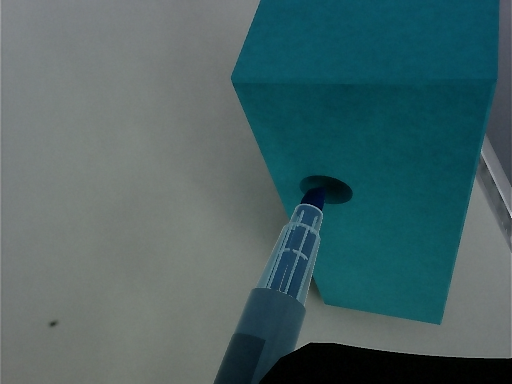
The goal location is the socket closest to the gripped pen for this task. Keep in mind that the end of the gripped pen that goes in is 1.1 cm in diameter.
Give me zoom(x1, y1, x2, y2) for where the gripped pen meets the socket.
zoom(150, 90, 440, 380)
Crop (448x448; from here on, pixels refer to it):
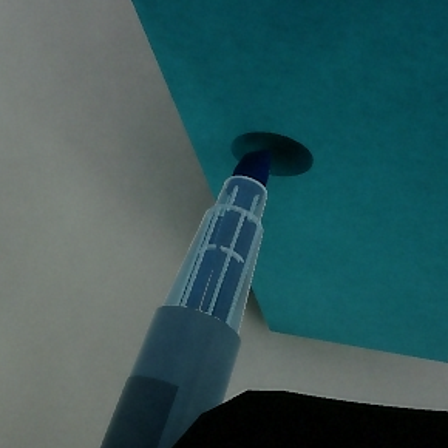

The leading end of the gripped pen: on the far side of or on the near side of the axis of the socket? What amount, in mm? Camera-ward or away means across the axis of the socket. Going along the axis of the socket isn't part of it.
0.8 mm to the near side

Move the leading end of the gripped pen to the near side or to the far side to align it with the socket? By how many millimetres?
0.8 mm to the far side

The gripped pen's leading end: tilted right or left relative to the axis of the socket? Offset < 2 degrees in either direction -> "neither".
Right

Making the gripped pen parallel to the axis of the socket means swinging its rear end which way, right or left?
Right

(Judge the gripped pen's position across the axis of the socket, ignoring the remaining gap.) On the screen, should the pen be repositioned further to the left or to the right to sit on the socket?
It should be repositioned further to the right.

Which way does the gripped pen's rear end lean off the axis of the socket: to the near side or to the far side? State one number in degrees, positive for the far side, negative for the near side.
-4.6
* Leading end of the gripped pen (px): (259, 151)
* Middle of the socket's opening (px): (271, 155)
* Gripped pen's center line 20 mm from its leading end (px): (215, 277)
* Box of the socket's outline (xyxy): [230, 131, 313, 176]
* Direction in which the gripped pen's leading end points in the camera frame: [0.34, -0.78, 0.52]
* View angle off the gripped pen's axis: 55.6 degrees
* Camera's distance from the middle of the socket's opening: 10.2 cm

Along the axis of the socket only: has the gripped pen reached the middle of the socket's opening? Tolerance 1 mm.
Yes
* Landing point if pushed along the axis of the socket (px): (259, 149)
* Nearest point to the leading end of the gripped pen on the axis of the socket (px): (270, 157)
